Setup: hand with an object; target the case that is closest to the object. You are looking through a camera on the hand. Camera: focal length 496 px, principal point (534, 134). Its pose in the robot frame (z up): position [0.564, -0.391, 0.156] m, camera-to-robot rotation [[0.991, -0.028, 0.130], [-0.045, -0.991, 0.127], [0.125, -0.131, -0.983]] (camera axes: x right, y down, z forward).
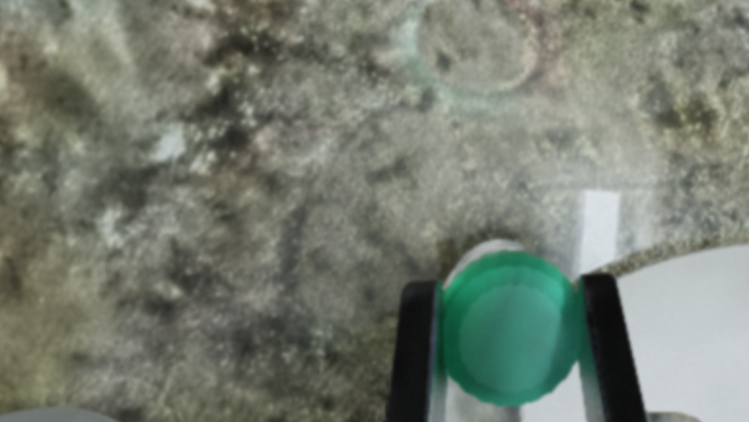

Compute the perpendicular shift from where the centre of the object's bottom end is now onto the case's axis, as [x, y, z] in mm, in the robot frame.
[0.1, 0.2, 0.0]
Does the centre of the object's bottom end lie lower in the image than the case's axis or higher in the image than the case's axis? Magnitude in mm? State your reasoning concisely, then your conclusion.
Leading end at (509, 320), case at (502, 297)
Gap along the axis ≈ 26.1 mm
Pushed straight on, it lands at (502, 297)
Its miss has a component of 0.7 px down in the image
Scale that way ≈ 3.76 px/mm
Offset = 0.7 / 3.76 = 0.2 mm
Final answer: 0.2 mm lower
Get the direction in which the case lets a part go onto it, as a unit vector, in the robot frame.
[0.00, 0.00, -1.00]
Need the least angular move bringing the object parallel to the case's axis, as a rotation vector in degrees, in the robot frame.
[-7, 2, 0]
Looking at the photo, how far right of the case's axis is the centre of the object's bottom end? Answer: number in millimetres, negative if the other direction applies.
-0.1
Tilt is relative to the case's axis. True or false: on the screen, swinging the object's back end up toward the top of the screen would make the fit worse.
False
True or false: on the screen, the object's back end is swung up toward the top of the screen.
False
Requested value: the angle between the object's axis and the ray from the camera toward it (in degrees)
20
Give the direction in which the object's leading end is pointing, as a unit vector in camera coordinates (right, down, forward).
[-0.10, 0.02, 0.99]
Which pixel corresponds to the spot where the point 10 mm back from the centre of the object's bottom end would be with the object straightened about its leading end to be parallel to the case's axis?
(513, 332)
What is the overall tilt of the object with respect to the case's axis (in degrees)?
7
